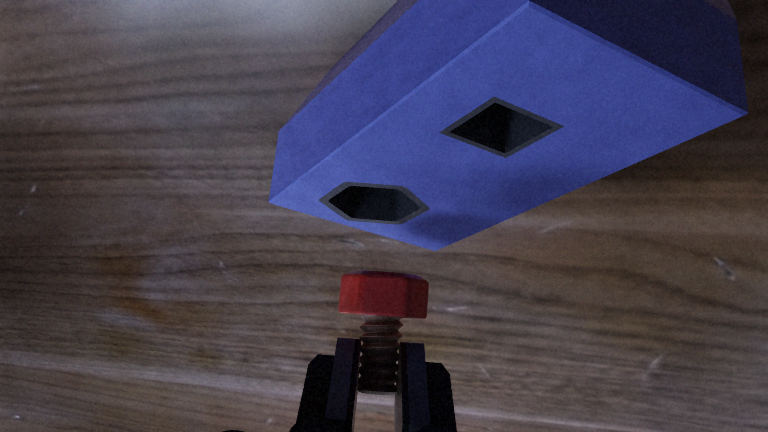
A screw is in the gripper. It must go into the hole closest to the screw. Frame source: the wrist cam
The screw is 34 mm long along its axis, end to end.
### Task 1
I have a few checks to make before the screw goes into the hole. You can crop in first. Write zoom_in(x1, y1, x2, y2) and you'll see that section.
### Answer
zoom_in(260, 120, 550, 410)
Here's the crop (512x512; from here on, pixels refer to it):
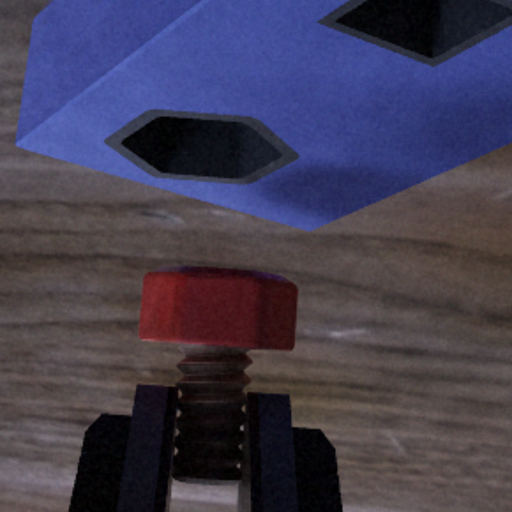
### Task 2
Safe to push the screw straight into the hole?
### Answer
No. Tilt the screw's back end 14.5° towards the camera, pivoting on its leading end. Move the screw 4.9 mm left and 6.8 mm towards the camera. Then slide it straight in.
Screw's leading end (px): x=221, y=271
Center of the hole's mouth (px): x=201, y=149
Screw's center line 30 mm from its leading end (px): x=207, y=459
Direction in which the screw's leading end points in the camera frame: [0.08, -0.99, 0.14]
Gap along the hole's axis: 18.3 mm
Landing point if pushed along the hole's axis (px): x=229, y=167
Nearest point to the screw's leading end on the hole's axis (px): x=192, y=255
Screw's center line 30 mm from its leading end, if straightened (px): x=207, y=456
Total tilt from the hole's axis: 14.5°
